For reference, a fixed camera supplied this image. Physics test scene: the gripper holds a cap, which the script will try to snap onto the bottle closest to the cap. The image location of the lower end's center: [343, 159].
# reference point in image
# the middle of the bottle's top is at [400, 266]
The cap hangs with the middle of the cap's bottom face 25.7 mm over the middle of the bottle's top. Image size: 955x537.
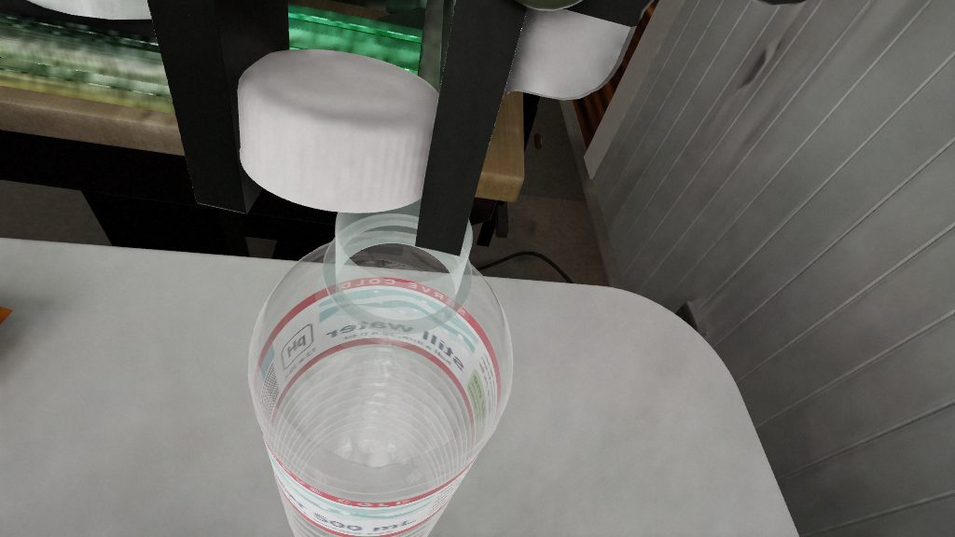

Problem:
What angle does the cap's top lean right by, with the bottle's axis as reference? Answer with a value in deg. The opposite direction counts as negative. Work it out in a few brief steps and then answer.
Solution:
Lower end at [343, 159]
10 mm back along its center line: [347, 92]
If it were straight, that would be at [344, 100]
The difference has a component of 2.3 px right
At about 7.82 px/mm, that's 2.3 / 7.82 = 0.3 mm
Its top leans asin(0.3 / 10) = 2° that way, so its lower end points left
Final answer: +2
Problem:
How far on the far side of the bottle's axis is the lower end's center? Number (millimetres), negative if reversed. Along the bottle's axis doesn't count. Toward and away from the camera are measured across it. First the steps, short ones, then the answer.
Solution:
Lower end at [343, 159], bottle at [400, 266]
Gap along the axis ≈ 25.7 mm
Pushed straight on, it lands at [341, 266]
Its miss has a component of 4.6 px toward the camera
Scale that way ≈ 4.19 px/mm
Offset = 4.6 / 4.19 = 1.1 mm
Final answer: -1.1
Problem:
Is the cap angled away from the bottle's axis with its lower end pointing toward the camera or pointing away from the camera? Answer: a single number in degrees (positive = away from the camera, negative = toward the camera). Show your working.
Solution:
Lower end at [343, 159]
10 mm back along its center line: [347, 92]
If it were straight, that would be at [344, 100]
The difference has a component of 9.4 px away from the camera
At about 4.43 px/mm, that's 9.4 / 4.43 = 2.1 mm
Its top leans asin(2.1 / 10) = 12° that way, so its lower end points toward the camera
Final answer: -12
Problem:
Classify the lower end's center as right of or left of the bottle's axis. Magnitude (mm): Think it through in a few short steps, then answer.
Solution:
Lower end at [343, 159], bottle at [400, 266]
Gap along the axis ≈ 25.7 mm
Pushed straight on, it lands at [341, 266]
Its miss has a component of 58.2 px left
Scale that way ≈ 5.43 px/mm
Offset = 58.2 / 5.43 = 10.7 mm
Final answer: left, 10.7 mm
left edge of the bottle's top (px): [323, 260]
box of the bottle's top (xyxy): [322, 212, 471, 331]
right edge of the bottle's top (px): [473, 272]
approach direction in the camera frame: [-0.21, 0.61, 0.76]
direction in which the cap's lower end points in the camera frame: [-0.22, 0.76, 0.61]
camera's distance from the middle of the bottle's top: 9.8 cm
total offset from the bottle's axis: 10.8 mm
